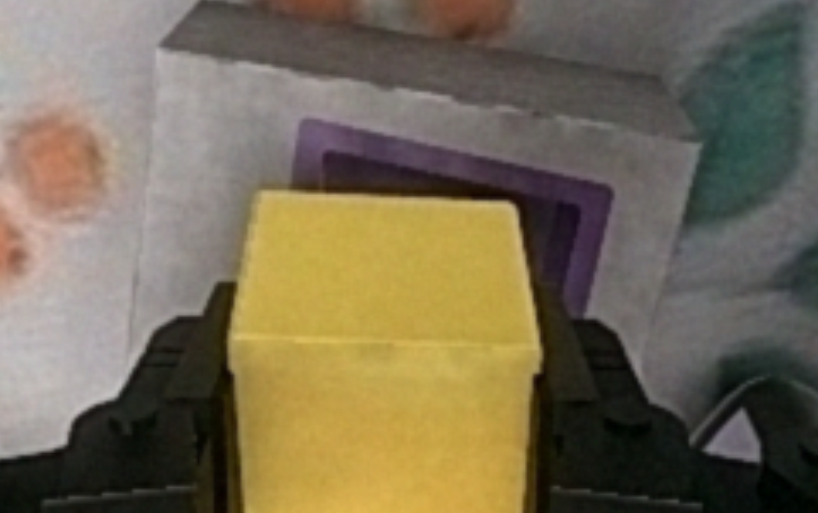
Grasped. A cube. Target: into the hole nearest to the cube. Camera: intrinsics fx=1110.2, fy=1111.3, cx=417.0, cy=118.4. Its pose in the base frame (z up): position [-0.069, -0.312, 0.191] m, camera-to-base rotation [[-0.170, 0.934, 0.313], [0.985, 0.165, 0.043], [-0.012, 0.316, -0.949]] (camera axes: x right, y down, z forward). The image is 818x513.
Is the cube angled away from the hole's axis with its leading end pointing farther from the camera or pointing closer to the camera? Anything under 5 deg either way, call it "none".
Closer

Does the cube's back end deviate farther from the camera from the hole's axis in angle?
Yes

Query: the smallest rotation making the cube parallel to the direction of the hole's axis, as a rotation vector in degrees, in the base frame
[2, -6, 0]

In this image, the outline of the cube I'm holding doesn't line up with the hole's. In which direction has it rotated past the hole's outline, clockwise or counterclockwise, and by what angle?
Counterclockwise, 10°.

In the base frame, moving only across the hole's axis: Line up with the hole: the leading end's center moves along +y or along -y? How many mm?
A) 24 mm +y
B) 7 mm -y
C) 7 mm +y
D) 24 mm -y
C

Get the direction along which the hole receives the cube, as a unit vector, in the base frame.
[0.00, 0.00, -1.00]

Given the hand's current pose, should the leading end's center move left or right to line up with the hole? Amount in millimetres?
6 mm right

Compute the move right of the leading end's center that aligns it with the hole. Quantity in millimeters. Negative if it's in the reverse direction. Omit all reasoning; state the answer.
6

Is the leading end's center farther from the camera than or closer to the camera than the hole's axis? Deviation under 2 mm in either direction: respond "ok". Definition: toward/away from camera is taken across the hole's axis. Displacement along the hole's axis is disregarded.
Closer

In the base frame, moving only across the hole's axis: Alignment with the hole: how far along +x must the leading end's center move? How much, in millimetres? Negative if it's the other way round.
4

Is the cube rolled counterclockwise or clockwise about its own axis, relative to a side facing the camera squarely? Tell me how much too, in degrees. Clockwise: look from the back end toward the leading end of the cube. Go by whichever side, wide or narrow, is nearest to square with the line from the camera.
2 deg counterclockwise
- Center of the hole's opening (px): [431, 295]
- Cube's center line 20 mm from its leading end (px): [385, 392]
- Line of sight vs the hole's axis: 27 deg
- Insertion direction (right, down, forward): [0.01, -0.32, 0.95]
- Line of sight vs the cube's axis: 34 deg
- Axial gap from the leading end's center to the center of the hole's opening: 13 mm
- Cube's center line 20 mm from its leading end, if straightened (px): [382, 378]
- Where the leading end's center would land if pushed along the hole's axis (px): [391, 265]
